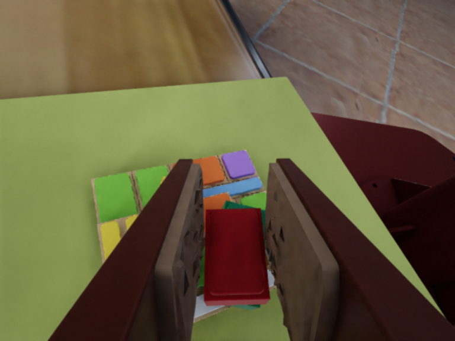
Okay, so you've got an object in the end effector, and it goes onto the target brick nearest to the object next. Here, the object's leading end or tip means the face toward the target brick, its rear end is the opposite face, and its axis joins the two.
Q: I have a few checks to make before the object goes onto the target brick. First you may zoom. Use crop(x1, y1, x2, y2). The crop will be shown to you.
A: crop(100, 101, 340, 341)
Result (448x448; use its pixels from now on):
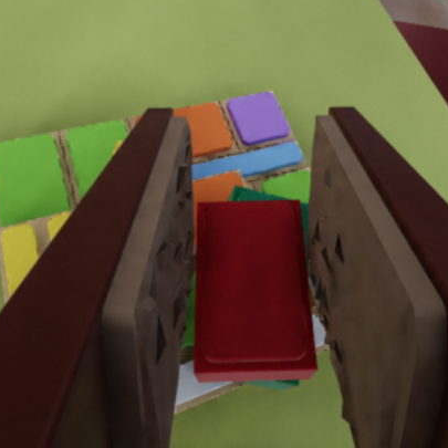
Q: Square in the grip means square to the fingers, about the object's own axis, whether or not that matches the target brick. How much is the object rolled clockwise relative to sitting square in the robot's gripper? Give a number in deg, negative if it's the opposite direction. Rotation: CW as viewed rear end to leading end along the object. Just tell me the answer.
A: -1
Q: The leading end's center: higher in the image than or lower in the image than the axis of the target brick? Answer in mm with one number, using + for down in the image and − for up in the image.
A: 5
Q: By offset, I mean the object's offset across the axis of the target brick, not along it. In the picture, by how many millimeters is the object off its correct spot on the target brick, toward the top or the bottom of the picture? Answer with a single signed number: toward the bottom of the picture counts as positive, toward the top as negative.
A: +5 mm
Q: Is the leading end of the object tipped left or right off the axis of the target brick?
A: right
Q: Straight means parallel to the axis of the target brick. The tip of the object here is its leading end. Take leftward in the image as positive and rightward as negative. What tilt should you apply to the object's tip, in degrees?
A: 13°
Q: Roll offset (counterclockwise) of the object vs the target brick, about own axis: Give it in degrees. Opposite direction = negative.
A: 11
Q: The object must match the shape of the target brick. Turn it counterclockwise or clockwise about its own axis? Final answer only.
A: clockwise
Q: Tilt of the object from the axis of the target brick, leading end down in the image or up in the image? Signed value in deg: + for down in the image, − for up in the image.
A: 1
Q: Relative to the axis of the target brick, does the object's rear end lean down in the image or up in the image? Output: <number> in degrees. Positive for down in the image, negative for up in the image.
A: -1
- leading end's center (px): [250, 296]
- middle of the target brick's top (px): [267, 272]
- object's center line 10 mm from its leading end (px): [251, 277]
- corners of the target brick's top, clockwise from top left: [241, 186], [311, 203], [297, 375], [211, 357]
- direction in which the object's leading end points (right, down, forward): [0.01, 0.55, 0.83]
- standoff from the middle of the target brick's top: 5 mm
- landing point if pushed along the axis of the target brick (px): [244, 303]
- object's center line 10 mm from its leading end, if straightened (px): [267, 279]
